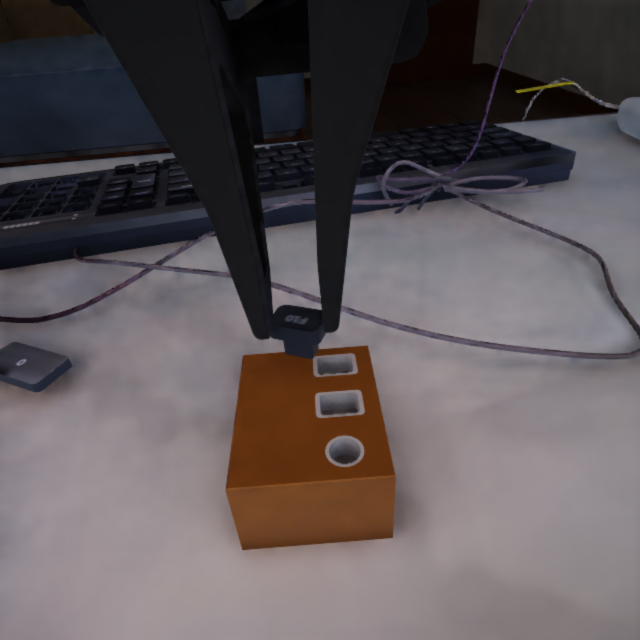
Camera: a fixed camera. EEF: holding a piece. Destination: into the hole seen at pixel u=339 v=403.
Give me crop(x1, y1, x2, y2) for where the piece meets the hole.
crop(240, 280, 400, 440)
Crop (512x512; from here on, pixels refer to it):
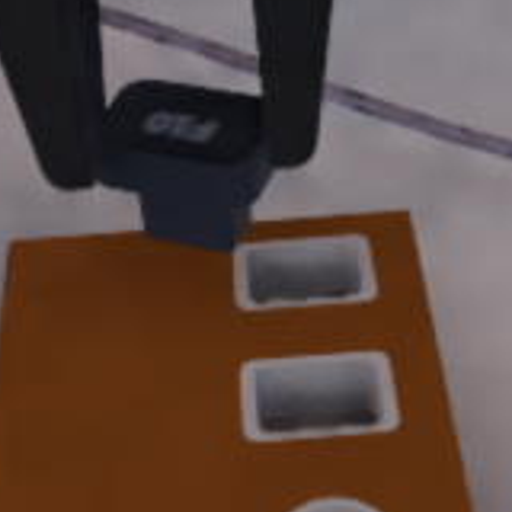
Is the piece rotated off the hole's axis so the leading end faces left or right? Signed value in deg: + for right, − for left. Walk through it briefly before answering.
Leading end at (198, 225)
10 mm back along its center line: (186, 135)
If it were straight, that would be at (189, 132)
The difference has a component of 2.6 px left
At about 11.92 px/mm, that's 2.6 / 11.92 = 0.2 mm
Its back end leans asin(0.2 / 10) = 1° that way, so its leading end points right
Answer: 1
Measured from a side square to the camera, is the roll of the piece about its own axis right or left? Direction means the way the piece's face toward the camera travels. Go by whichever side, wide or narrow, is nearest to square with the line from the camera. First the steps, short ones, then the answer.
Across its leading end, its midline runs from (154, 217) to (244, 234)
Square to the camera, that would run from (150, 232) to (247, 219)
So it's rolled about 28° left
Answer: left
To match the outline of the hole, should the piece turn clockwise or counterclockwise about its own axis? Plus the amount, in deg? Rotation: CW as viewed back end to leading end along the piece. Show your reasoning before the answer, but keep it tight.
Across its leading end, its midline runs from (154, 217) to (244, 234)
Matched to the hole, that would run from (149, 230) to (247, 221)
So it's rolled about 24° clockwise
Answer: 24 deg counterclockwise
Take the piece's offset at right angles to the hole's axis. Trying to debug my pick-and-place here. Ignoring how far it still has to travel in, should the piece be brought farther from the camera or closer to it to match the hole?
Closer
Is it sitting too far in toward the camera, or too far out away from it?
Too far out away from it
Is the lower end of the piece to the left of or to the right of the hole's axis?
left
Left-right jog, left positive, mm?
-9.6 mm
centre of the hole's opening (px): (317, 395)
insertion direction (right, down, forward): [0.06, 0.82, 0.58]
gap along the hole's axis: 20.4 mm
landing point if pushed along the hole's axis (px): (216, 392)
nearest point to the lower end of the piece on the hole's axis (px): (309, 227)
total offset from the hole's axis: 9.7 mm
